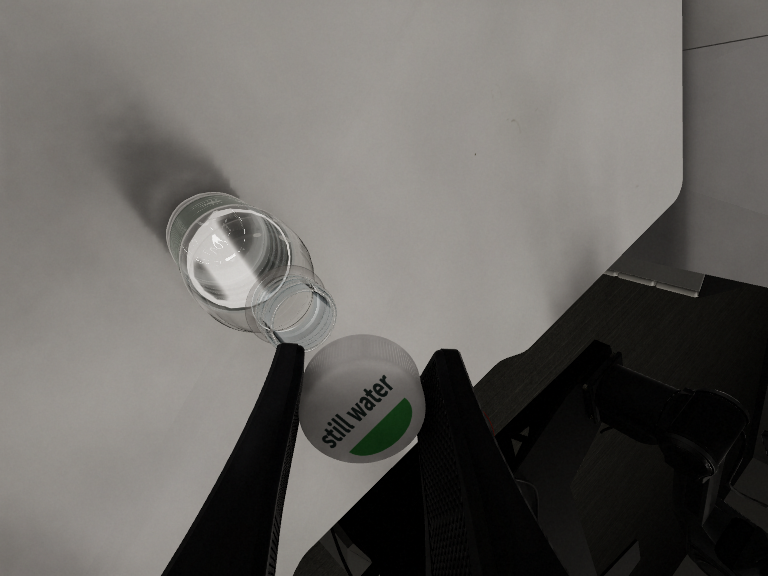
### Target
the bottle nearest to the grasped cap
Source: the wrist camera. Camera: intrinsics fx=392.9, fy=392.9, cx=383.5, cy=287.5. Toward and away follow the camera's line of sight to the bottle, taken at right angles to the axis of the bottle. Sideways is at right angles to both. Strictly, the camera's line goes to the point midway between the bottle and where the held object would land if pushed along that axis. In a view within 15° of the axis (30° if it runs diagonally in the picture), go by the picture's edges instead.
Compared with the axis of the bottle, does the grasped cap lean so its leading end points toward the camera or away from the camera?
away
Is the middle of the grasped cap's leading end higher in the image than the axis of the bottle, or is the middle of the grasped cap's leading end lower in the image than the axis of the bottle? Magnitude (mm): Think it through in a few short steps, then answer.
Leading end at (361, 386), bottle at (304, 321)
Gap along the axis ≈ 42.0 mm
Pushed straight on, it lands at (304, 328)
Its miss has a component of 5.3 px down in the image
Scale that way ≈ 2.9 px/mm
Offset = 5.3 / 2.9 = 1.8 mm
Answer: lower, 1.8 mm
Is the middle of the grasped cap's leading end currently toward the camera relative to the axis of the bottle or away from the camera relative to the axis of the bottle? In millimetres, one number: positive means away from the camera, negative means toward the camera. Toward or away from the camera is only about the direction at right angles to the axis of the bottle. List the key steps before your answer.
Leading end at (361, 386), bottle at (304, 321)
Gap along the axis ≈ 42.0 mm
Pushed straight on, it lands at (304, 328)
Its miss has a component of 4.6 px away from the camera
Scale that way ≈ 2.44 px/mm
Offset = 4.6 / 2.44 = 1.9 mm
Answer: 1.9
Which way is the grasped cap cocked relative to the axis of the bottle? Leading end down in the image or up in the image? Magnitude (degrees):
up, 23°
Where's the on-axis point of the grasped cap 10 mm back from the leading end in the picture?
(362, 410)
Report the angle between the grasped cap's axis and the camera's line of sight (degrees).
35°
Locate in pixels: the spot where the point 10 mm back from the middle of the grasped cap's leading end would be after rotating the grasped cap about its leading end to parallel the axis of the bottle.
(381, 405)
